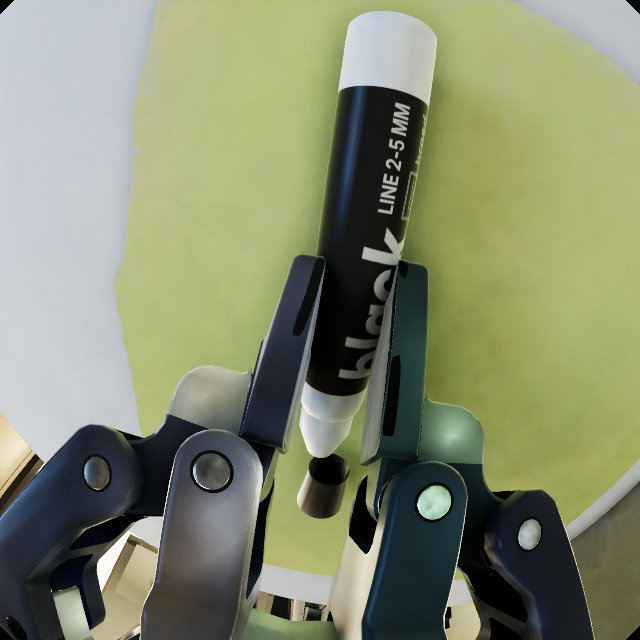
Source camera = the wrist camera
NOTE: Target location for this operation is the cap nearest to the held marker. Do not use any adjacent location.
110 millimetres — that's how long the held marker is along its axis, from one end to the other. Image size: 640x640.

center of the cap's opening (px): (329, 468)
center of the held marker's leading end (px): (319, 447)
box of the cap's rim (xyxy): [309, 453, 349, 485]
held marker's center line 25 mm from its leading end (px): (333, 385)
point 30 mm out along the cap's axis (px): (346, 411)
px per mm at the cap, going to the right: 2.8
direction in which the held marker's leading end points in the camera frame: [-0.14, 0.90, 0.42]
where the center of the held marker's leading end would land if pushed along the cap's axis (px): (312, 478)
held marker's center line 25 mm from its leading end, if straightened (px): (334, 386)
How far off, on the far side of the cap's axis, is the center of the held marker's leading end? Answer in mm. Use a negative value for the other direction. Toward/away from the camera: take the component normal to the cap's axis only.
-6.4
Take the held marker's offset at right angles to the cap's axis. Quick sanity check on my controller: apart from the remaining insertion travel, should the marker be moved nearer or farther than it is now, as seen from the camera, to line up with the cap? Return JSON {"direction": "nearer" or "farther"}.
{"direction": "farther"}
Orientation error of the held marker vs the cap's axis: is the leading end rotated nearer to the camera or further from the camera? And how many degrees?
1.0° nearer
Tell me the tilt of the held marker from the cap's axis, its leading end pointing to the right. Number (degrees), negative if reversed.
1.1
